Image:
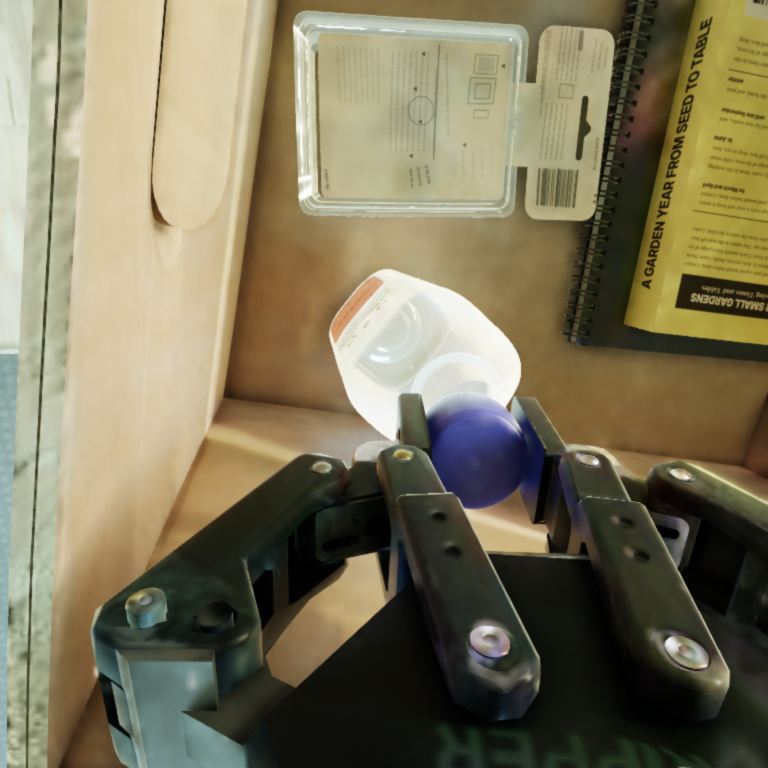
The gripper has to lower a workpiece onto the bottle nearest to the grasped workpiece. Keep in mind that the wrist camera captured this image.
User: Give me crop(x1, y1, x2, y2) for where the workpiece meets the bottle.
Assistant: crop(360, 370, 540, 550)
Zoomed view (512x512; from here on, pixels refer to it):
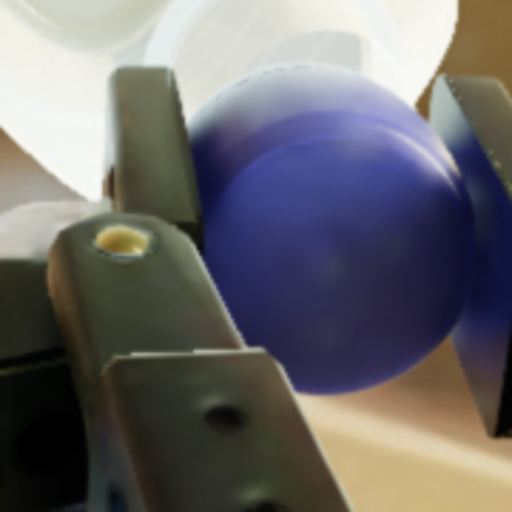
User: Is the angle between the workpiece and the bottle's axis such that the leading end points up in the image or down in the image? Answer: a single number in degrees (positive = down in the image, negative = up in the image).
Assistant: +2.5
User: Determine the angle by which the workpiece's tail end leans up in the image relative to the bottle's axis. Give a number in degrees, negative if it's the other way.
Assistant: +2.5
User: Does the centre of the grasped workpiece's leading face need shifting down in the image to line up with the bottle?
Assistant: No
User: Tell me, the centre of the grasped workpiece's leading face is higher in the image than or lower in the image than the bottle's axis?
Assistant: Lower
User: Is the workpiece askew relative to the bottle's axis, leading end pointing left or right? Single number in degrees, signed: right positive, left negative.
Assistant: +8.5
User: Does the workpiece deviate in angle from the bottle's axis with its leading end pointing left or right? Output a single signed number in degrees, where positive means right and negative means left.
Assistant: +8.5
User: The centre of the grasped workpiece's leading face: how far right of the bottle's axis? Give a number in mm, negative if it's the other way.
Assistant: -5
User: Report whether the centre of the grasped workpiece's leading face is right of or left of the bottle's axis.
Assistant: Left
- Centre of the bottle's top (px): [319, 129]
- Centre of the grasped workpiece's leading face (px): [297, 190]
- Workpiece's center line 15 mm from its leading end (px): [319, 238]
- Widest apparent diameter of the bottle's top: 205 px
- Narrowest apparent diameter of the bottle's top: 185 px
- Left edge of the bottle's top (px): [219, 134]
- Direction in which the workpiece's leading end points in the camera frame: [0.00, -0.22, 0.98]
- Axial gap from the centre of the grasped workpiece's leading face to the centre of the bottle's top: 8 mm
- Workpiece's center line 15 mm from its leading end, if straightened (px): [341, 243]
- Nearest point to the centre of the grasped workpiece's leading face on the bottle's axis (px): [341, 151]
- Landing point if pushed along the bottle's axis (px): [277, 166]
